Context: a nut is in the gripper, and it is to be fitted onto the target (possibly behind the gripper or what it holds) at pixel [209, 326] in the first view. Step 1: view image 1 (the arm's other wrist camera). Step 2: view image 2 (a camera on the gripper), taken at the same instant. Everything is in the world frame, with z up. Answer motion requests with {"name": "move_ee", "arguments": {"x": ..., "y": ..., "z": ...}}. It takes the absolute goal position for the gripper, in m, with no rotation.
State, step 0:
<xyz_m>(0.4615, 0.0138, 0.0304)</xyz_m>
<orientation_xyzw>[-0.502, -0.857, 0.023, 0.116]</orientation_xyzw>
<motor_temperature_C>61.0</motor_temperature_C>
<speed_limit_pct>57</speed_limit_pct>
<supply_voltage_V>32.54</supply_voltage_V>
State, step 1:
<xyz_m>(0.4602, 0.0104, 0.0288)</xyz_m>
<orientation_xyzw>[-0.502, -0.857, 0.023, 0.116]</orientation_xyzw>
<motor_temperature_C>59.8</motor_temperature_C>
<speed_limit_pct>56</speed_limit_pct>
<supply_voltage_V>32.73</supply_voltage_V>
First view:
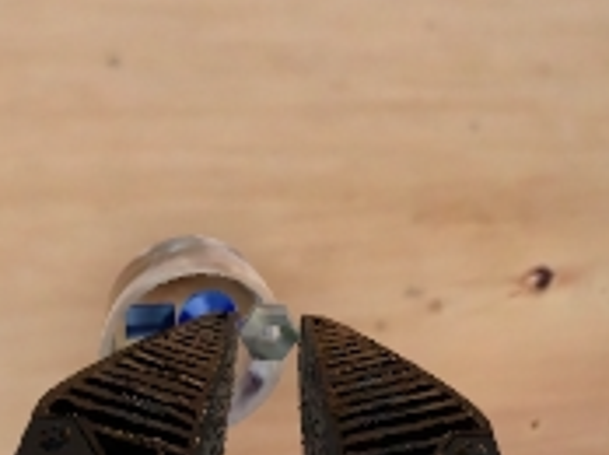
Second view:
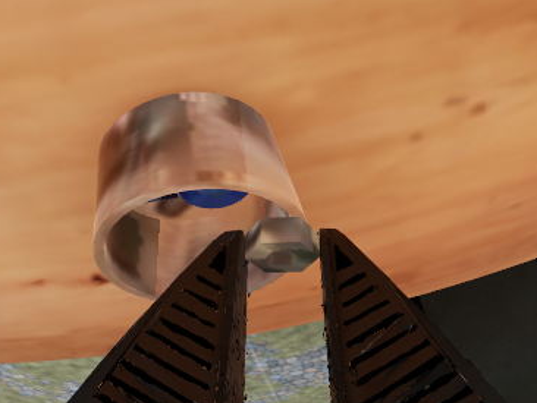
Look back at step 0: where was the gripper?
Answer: (0.4615, 0.0138, 0.0304)

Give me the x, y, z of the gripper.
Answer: (0.4602, 0.0104, 0.0288)
